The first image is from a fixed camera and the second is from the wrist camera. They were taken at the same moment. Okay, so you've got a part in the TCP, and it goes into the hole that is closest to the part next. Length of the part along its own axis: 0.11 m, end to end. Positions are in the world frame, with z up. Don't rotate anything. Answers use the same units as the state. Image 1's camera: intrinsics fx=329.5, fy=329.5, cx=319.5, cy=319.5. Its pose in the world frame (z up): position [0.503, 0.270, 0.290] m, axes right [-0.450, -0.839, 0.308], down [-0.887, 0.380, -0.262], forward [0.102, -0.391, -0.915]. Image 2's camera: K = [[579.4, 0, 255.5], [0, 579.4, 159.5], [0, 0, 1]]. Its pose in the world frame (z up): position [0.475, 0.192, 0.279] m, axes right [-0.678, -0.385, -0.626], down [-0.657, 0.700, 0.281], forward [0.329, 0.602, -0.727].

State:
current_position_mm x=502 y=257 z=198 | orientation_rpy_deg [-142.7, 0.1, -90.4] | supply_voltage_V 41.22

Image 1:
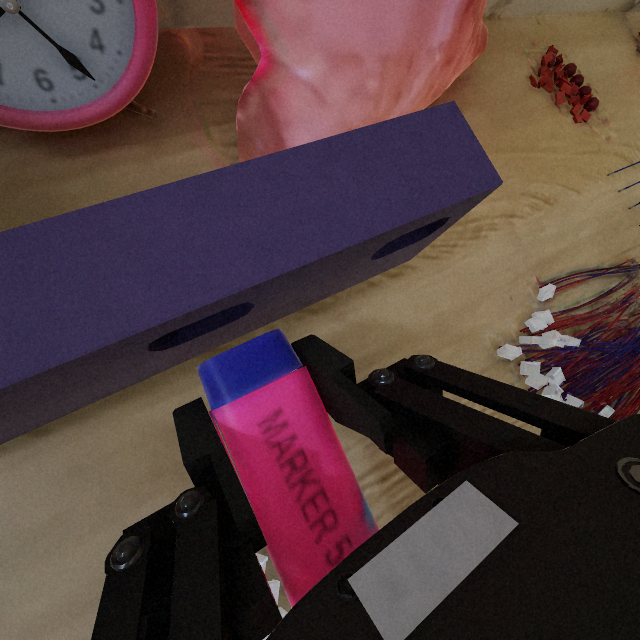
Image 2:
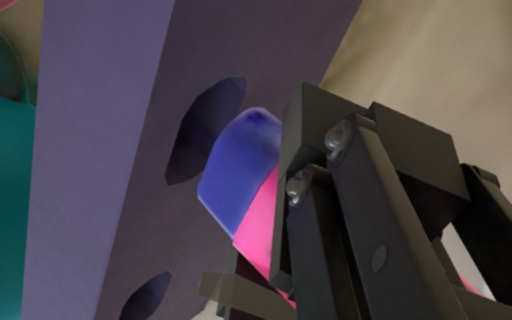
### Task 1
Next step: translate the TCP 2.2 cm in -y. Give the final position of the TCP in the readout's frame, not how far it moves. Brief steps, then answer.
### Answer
Now at x=502 y=257 z=198
Move by x=0 y=-22 z=0
x: 502 + 0 = 502
y: 257 - 22 = 235
z: 198 + 0 = 198
Answer: x=502 y=235 z=198

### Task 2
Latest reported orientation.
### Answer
[-142.7, 0.1, -90.4]

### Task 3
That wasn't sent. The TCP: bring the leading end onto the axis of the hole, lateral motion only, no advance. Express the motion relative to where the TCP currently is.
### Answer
x=0 y=5 z=-6
